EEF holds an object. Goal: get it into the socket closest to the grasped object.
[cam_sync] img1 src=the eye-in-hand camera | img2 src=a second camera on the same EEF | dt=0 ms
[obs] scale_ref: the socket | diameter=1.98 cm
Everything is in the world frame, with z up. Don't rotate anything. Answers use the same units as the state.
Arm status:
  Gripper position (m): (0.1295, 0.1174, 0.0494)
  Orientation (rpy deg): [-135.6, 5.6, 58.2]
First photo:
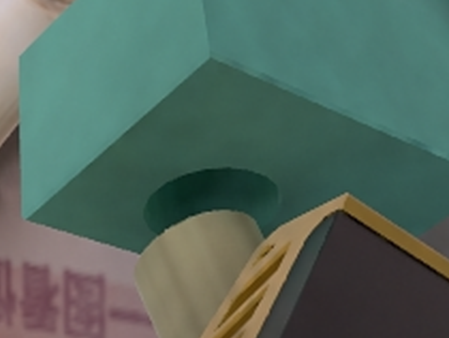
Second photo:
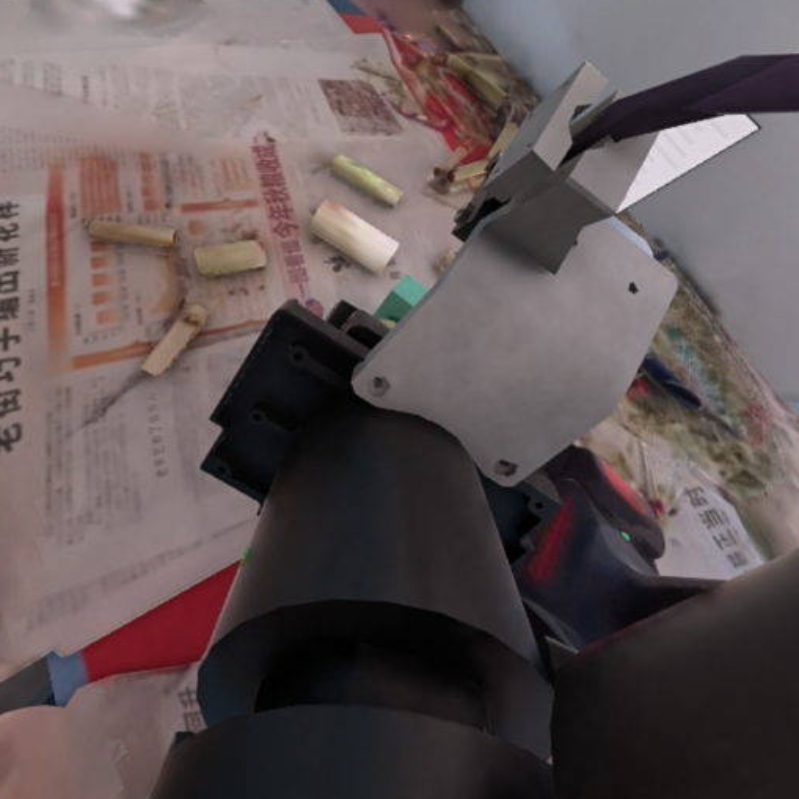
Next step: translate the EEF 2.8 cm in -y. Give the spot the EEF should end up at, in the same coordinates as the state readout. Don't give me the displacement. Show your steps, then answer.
Now at (0.1295, 0.1174, 0.0494)
Move by (0.0000, -0.0280, 0.0000)
x: 0.1295 + 0.0000 = 0.1295
y: 0.1174 - 0.0280 = 0.0894
z: 0.0494 + 0.0000 = 0.0494
So: (0.1295, 0.0894, 0.0494)
